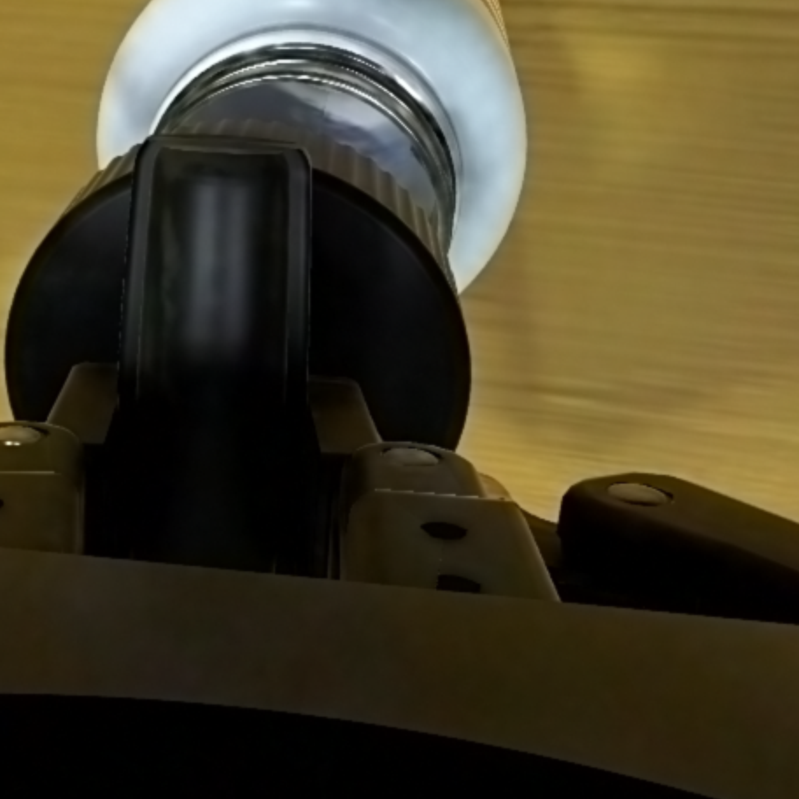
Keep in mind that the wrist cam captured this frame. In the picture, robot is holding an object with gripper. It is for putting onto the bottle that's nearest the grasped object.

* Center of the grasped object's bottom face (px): (244, 325)
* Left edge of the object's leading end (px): (41, 268)
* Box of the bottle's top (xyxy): [134, 72, 448, 365]
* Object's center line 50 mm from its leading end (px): (214, 477)
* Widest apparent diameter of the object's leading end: 421 px
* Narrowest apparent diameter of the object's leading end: 387 px
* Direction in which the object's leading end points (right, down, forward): [0.11, -0.38, 0.92]
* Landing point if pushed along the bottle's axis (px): (271, 238)
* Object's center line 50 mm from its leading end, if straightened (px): (188, 503)
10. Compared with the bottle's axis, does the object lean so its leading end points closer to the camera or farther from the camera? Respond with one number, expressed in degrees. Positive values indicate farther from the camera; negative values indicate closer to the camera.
5
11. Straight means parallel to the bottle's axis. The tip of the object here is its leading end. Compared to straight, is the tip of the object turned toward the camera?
No
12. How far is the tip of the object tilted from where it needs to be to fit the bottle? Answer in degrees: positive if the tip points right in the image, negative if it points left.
-2°
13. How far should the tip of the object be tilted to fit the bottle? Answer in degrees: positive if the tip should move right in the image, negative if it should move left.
+2°
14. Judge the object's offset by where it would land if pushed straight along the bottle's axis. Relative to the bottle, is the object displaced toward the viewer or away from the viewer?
Away from the viewer
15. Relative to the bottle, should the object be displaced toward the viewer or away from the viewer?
Toward the viewer
